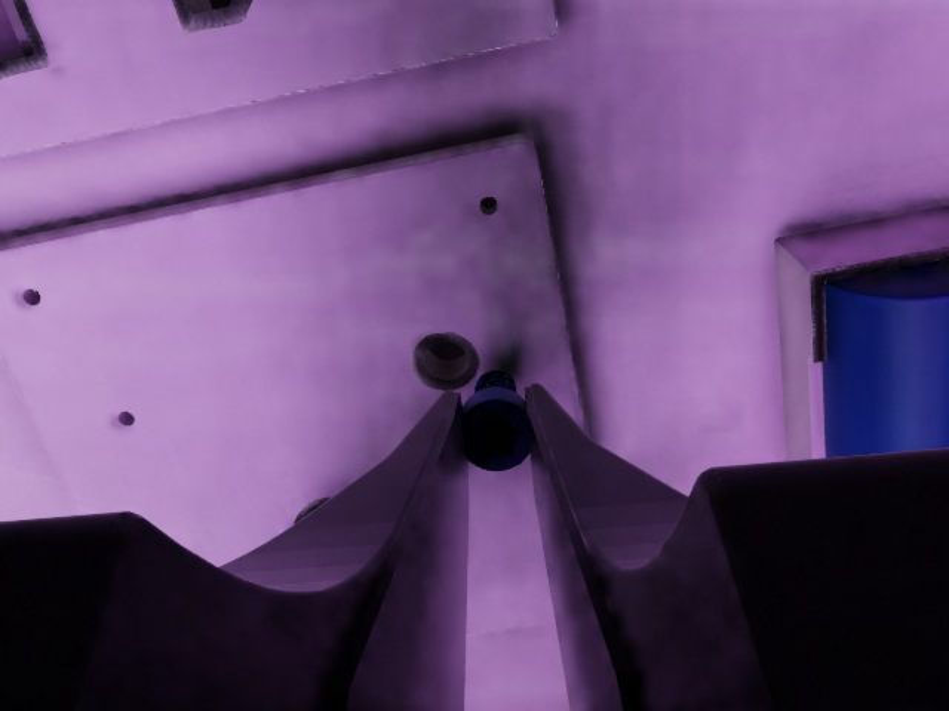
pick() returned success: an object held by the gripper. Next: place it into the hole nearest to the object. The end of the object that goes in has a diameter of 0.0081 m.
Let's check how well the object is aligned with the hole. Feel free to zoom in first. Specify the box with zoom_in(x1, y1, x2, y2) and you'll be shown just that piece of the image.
zoom_in(360, 320, 590, 550)
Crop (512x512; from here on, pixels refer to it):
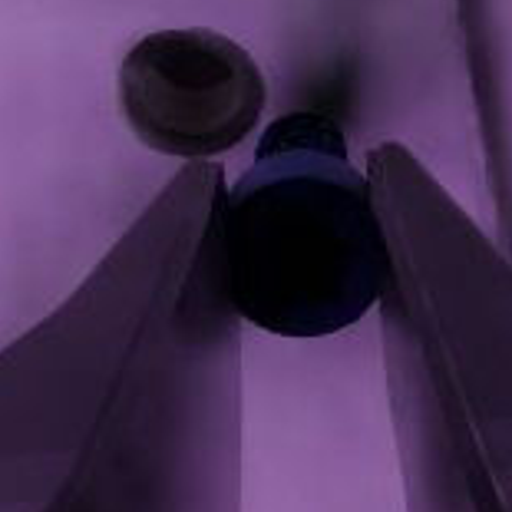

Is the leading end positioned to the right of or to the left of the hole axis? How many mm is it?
Right, 10 mm

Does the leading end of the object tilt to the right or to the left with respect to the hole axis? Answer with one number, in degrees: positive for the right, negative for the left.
1

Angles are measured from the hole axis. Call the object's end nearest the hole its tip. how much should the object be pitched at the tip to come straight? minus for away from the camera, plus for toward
+12°

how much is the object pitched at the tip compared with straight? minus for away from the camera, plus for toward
-12°

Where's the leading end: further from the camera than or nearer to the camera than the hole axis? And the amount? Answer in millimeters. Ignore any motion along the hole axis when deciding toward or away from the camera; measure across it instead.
Further, 4 mm

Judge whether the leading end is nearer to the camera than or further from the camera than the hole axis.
Further
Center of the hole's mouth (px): x=192, y=94
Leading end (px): x=301, y=155
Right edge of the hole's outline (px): x=242, y=95
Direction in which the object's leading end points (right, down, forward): [0.02, -0.23, 0.97]
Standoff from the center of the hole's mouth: 4 mm
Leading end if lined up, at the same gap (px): x=190, y=112
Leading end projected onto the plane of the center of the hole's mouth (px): x=300, y=135
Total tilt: 12°
